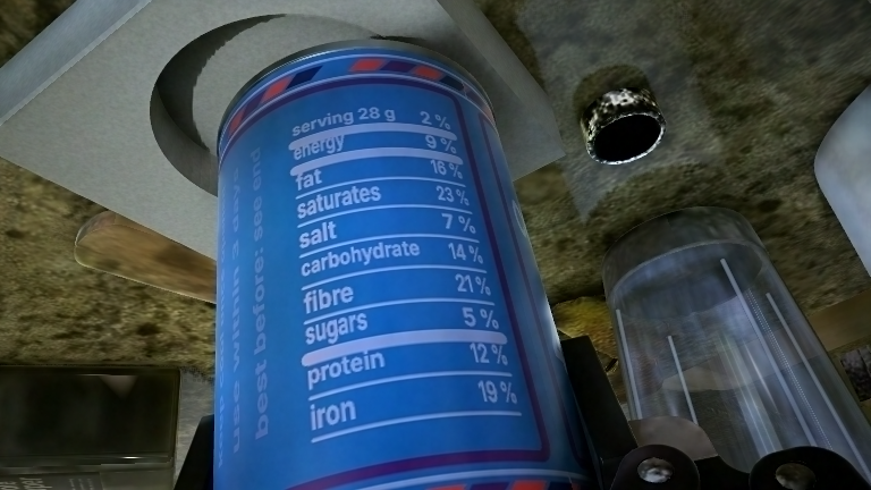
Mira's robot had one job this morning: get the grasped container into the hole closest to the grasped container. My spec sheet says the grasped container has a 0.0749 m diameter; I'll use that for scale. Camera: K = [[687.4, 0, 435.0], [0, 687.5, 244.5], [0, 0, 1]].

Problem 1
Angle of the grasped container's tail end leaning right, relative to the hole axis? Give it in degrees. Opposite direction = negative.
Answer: 1.8

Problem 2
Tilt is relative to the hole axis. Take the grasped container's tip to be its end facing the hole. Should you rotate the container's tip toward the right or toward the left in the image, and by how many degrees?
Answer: Toward the right, 1.8°

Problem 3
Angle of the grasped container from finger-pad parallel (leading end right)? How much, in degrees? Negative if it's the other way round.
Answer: -0.8

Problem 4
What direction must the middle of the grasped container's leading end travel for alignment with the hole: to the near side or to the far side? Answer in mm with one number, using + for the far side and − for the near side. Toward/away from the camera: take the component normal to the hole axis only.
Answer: 4.9

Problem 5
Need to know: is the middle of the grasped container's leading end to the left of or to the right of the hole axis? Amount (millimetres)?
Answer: right, 16.3 mm

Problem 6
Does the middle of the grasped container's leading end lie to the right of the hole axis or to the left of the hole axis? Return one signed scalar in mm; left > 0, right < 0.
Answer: -16.3

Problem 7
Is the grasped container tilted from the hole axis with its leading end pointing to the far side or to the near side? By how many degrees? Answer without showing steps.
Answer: far side, 1.2 degrees

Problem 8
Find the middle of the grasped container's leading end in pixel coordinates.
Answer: (360, 150)

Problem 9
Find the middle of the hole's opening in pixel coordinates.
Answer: (300, 130)

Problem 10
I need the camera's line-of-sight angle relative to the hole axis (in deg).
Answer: 46.7 degrees

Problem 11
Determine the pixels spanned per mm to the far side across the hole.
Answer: 2.4

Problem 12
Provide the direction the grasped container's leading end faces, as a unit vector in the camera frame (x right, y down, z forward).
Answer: [-0.16, -0.81, 0.56]

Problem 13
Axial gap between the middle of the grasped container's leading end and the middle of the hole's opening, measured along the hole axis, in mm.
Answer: 12.9 mm

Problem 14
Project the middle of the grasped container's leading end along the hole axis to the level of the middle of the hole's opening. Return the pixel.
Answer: (357, 116)

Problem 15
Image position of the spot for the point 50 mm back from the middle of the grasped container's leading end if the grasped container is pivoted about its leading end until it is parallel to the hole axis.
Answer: (376, 312)

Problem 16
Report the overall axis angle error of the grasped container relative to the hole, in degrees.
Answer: 2.2 degrees
